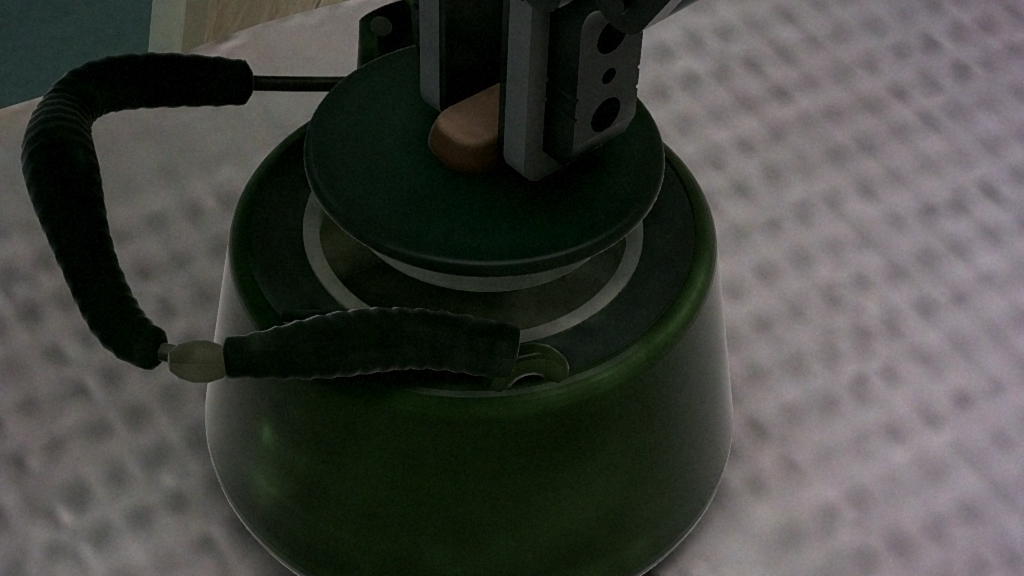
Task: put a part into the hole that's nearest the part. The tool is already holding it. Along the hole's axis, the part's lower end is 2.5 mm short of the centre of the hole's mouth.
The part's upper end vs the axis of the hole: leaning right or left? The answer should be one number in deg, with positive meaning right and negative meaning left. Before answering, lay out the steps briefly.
Lower end at [482, 202]
20 mm back along its center line: [486, 113]
If it were straight, that would be at [485, 114]
The difference has a component of 1.1 px right
At about 5.94 px/mm, that's 1.1 / 5.94 = 0.2 mm
Its upper end leans asin(0.2 / 20) = 1° that way, so its lower end points left
Answer: 1
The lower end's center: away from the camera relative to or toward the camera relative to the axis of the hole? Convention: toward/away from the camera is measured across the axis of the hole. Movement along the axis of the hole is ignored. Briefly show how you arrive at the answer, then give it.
Lower end at [482, 202], hole at [473, 223]
Gap along the axis ≈ 2.5 mm
Pushed straight in, it lands at [482, 213]
Its miss has a component of 10.1 px away from the camera
Scale that way ≈ 3.89 px/mm
Offset = 10.1 / 3.89 = 2.6 mm
Answer: away
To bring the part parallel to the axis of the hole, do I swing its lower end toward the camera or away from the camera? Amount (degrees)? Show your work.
If it were straight, the part would be seen about 47° from end-on
It's seen about 49° from end-on
Its upper end leans 49 - 47 = 2° away from the camera, so its lower end points toward the camera
Answer: away, 2 deg
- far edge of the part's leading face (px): [484, 117]
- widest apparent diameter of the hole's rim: 308 px
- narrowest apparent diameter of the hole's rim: 211 px
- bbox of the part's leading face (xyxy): [348, 118, 617, 294]
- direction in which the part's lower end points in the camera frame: [-0.04, 0.73, 0.69]
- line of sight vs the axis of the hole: 47 deg
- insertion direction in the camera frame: [-0.03, 0.71, 0.70]
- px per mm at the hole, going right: 5.7
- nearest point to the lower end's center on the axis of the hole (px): [473, 212]
